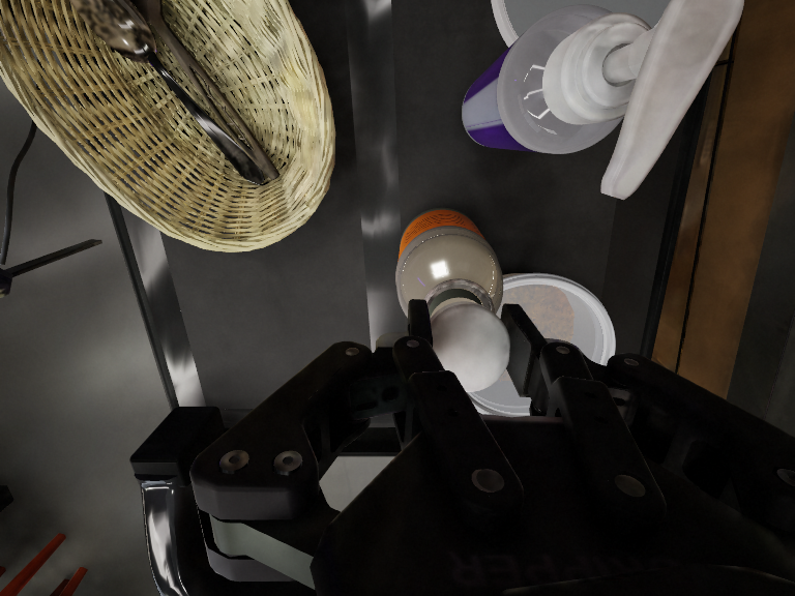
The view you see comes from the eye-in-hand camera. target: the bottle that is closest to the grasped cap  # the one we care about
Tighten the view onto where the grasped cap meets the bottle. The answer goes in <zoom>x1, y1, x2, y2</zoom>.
<zoom>370, 220, 550, 400</zoom>
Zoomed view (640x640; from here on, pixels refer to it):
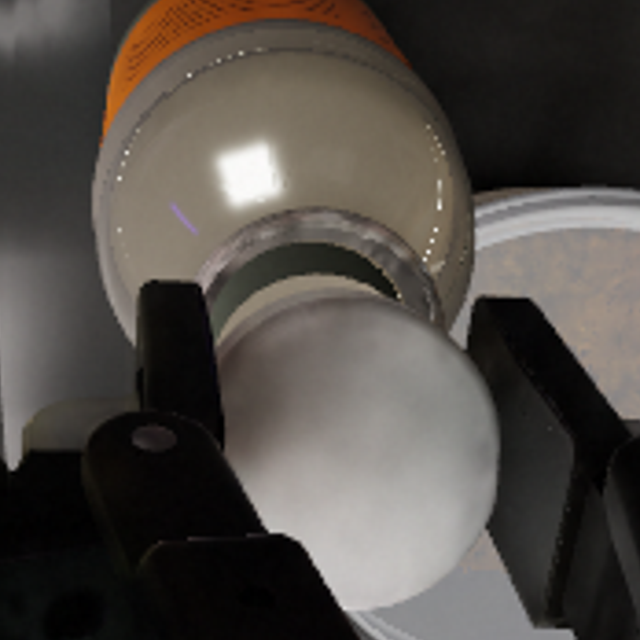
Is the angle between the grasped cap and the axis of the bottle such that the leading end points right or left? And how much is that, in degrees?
Left, 5°
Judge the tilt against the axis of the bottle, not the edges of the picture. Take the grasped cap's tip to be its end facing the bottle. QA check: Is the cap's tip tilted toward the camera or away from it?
The tip is tilted 15° away from the camera.
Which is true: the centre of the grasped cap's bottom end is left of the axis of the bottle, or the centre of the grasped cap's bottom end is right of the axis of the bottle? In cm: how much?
0.0 cm
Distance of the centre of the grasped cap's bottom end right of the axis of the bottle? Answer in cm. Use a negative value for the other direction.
0.0
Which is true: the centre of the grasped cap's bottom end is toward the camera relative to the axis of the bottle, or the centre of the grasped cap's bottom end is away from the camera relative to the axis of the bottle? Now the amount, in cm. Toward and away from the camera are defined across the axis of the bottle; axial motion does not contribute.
Away, 0.1 cm
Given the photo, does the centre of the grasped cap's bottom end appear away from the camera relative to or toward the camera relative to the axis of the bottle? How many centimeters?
Away, 0.1 cm
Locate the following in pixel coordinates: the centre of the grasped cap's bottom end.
[335, 440]
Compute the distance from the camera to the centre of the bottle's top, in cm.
18.8 cm
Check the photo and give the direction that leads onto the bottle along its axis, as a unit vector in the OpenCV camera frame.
[0.04, -0.37, 0.93]
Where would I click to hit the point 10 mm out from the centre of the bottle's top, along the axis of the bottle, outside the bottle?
[323, 379]
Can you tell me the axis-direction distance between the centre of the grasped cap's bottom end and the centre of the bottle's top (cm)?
2.4 cm
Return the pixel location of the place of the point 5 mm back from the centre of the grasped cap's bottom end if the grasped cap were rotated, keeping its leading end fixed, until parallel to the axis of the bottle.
[340, 461]
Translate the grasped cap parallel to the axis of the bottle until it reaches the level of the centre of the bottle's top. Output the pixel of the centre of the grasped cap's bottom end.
[314, 352]
